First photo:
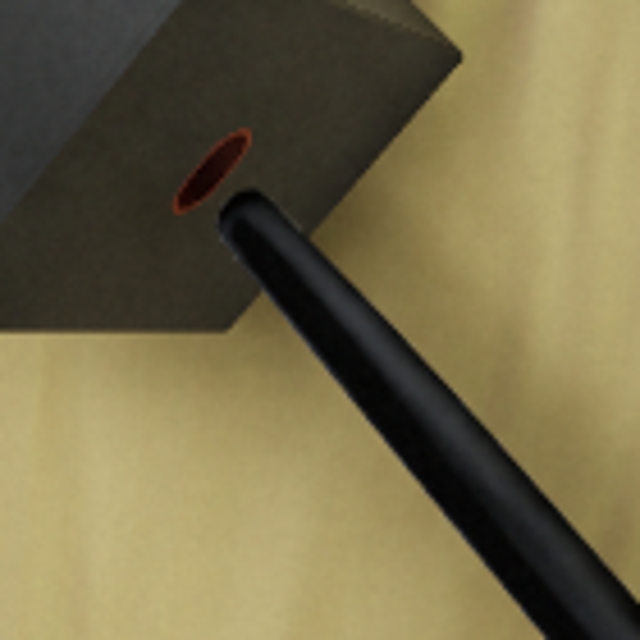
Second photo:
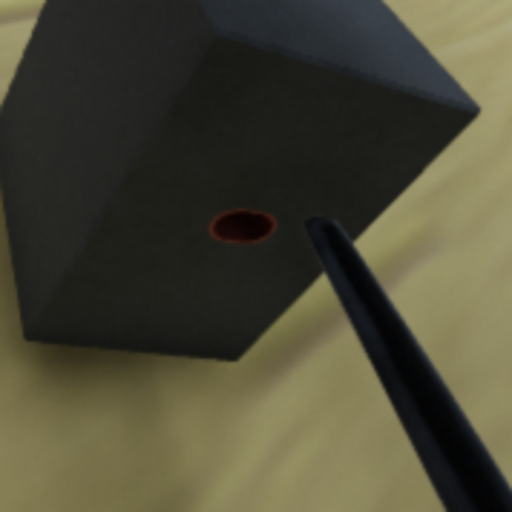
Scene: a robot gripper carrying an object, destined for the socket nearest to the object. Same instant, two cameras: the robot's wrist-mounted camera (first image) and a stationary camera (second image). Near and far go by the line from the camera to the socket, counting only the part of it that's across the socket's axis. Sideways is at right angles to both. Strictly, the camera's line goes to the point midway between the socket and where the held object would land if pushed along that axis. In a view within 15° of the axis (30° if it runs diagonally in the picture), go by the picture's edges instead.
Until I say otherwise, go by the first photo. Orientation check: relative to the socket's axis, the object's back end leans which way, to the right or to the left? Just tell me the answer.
left

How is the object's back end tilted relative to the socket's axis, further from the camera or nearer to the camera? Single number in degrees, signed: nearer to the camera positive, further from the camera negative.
1

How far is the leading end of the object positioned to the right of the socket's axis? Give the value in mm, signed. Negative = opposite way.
-0.5

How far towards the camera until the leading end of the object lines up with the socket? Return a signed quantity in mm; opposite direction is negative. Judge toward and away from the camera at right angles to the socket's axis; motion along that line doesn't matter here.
-7.9
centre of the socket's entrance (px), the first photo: x=212, y=171
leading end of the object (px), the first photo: x=229, y=200
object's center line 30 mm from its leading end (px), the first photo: x=502, y=524
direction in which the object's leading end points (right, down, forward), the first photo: [-0.63, -0.74, 0.22]
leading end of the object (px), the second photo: x=317, y=219
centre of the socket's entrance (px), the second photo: x=243, y=227
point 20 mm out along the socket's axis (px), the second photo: x=315, y=382
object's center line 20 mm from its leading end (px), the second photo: x=413, y=389
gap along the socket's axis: 5.7 mm
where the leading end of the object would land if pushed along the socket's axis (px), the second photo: x=295, y=180
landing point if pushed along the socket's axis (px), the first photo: x=176, y=145

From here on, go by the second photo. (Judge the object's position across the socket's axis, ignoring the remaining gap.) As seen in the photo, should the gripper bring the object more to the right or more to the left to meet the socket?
It should bring it more to the left.

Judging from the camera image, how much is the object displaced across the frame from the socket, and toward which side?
7.1 mm toward the right
